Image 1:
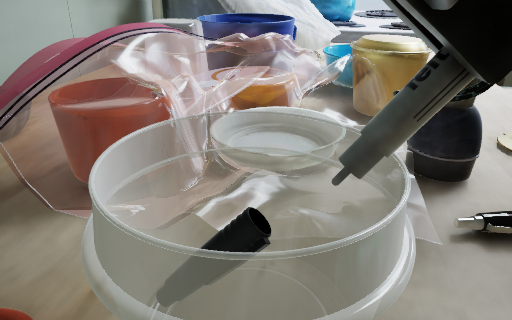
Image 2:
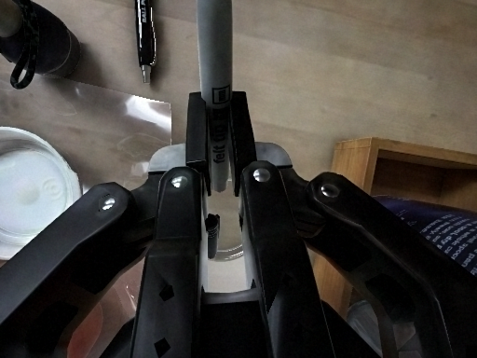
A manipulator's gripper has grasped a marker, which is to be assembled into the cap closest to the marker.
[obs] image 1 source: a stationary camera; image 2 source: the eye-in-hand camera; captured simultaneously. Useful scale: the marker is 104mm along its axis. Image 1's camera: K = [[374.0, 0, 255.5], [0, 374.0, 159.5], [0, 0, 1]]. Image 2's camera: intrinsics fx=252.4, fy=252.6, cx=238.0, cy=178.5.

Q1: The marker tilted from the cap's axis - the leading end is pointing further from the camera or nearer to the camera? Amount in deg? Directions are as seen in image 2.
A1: Further, 7°

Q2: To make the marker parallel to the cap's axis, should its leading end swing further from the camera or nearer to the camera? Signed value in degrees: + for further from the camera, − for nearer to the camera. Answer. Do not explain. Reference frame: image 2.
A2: -7

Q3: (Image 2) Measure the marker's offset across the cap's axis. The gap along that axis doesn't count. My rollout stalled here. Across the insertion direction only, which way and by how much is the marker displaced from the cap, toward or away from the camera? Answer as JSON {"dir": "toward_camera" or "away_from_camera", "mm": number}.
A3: {"dir": "away_from_camera", "mm": 1.4}

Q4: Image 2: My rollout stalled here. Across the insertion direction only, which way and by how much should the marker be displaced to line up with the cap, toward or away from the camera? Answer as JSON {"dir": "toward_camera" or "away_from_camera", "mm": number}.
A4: {"dir": "toward_camera", "mm": 1.4}

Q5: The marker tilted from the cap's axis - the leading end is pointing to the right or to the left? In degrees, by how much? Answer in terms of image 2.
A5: Right, 1°
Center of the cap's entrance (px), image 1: (259, 220)
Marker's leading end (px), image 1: (332, 184)
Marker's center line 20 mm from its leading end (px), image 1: (381, 136)
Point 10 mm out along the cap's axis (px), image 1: (281, 203)
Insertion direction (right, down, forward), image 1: [-0.72, 0.63, 0.29]
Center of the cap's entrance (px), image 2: (208, 220)
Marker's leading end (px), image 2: (219, 192)
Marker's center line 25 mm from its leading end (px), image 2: (219, 165)
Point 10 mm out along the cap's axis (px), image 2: (208, 212)
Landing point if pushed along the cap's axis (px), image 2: (220, 218)
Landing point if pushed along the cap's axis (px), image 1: (264, 237)
